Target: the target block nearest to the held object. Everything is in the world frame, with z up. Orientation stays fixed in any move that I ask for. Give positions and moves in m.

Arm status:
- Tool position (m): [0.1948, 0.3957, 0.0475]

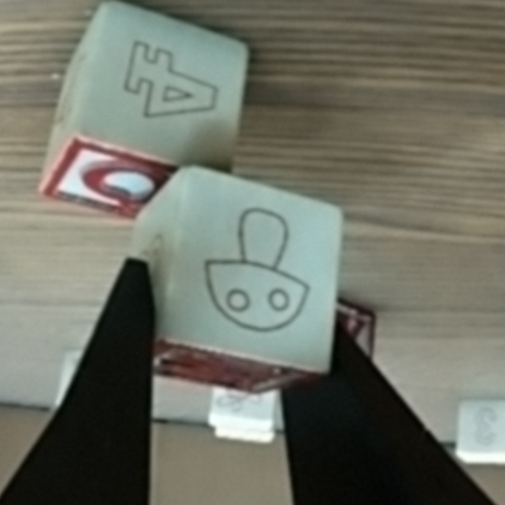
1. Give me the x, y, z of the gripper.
[0.1948, 0.3957, 0.0475]
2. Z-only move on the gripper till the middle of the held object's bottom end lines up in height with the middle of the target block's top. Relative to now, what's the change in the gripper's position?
[0.0000, 0.0000, -0.0031]
